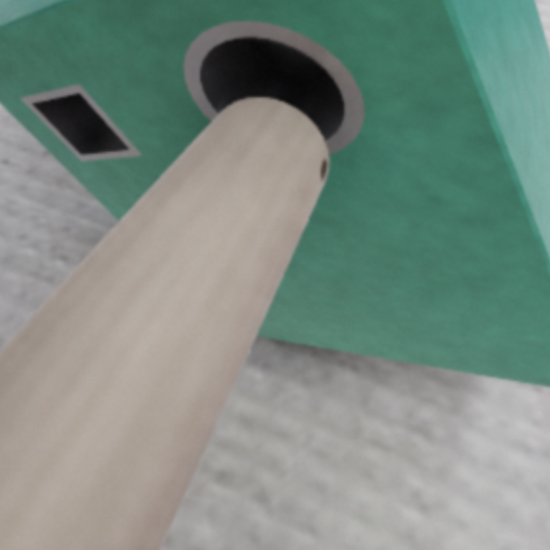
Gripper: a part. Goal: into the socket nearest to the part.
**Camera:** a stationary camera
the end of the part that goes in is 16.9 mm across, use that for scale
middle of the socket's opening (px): (269, 96)
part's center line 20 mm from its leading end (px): (216, 231)
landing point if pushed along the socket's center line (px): (287, 111)
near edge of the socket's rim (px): (291, 46)
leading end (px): (270, 148)

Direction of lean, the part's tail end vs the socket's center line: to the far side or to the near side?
near side

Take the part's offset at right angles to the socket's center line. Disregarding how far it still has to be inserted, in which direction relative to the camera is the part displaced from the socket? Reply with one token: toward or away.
away
